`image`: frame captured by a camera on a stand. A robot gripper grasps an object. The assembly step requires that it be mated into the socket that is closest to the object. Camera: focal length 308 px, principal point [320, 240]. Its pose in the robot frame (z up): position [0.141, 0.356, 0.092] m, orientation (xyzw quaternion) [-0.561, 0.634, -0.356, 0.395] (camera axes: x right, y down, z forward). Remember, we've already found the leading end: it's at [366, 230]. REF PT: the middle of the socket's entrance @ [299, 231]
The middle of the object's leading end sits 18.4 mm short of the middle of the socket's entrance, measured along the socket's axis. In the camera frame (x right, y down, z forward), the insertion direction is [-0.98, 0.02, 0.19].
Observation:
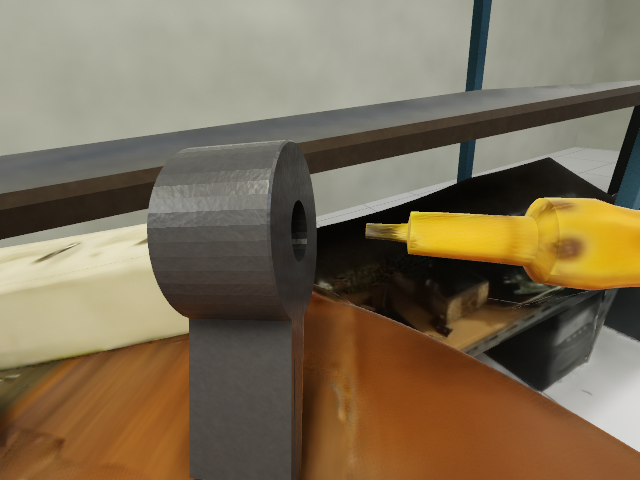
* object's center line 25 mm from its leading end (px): [467, 236]
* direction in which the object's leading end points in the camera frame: [-0.97, -0.06, 0.24]
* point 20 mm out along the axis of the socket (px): [372, 229]
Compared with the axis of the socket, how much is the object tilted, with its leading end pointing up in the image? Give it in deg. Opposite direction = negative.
5
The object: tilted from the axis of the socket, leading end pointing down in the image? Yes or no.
no
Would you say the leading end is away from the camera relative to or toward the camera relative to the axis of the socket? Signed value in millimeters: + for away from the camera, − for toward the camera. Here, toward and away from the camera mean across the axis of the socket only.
-0.2
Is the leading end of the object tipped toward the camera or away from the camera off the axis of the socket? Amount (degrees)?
3° away
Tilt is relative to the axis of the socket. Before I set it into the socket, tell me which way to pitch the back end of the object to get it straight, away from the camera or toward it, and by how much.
Away from the camera by 3°
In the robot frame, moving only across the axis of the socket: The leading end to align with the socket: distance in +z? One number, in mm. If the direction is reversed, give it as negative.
0.1
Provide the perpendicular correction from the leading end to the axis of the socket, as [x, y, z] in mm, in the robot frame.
[0.3, -0.1, 0.1]
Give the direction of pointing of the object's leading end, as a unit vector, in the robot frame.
[0.30, 0.95, 0.05]
